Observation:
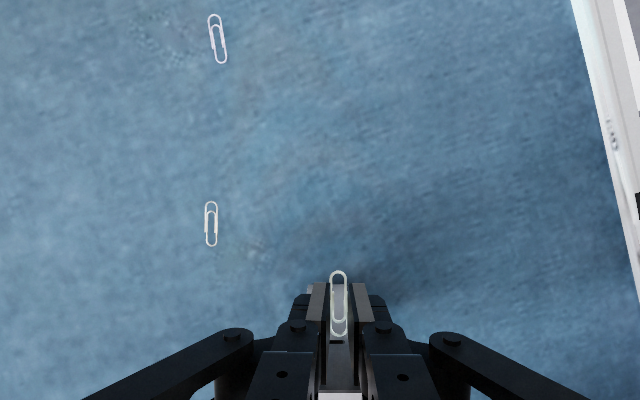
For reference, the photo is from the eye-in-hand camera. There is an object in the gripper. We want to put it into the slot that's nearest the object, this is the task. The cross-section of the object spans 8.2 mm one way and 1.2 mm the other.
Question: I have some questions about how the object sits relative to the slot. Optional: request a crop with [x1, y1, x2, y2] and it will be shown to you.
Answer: [270, 270, 390, 390]
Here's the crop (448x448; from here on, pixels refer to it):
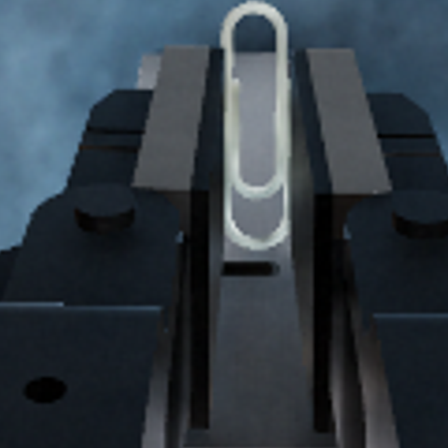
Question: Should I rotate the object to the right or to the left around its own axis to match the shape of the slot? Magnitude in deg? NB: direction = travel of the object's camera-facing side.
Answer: Left, 4°
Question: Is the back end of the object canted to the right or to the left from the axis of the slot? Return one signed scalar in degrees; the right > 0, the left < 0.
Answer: +1
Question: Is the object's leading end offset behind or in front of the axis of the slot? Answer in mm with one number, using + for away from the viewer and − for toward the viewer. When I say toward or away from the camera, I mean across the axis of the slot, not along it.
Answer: +0.1
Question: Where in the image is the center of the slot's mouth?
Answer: [228, 269]
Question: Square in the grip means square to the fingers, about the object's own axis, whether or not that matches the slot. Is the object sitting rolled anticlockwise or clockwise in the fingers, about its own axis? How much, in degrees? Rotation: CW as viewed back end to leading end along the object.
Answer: Anticlockwise, 6°
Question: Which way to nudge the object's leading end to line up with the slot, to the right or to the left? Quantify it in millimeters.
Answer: Left, 3.3 mm
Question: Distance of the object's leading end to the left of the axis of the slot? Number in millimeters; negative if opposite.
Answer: -3.3
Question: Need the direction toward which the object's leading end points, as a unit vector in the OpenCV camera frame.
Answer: [0.00, 0.99, 0.11]
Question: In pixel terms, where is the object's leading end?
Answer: [257, 248]
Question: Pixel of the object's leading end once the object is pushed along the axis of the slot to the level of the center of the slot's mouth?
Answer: [257, 268]
